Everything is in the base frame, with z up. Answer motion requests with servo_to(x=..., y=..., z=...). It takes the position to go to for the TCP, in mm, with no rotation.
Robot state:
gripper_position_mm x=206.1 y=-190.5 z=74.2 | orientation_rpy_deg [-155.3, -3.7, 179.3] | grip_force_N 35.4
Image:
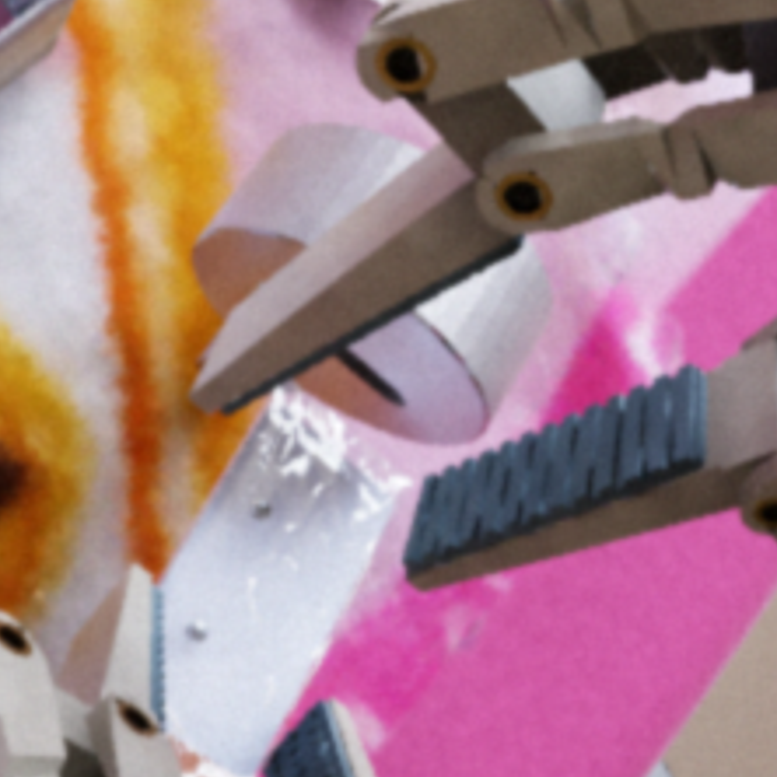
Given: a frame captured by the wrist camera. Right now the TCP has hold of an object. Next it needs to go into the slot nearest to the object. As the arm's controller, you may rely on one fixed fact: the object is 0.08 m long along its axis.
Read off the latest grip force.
35.4 N
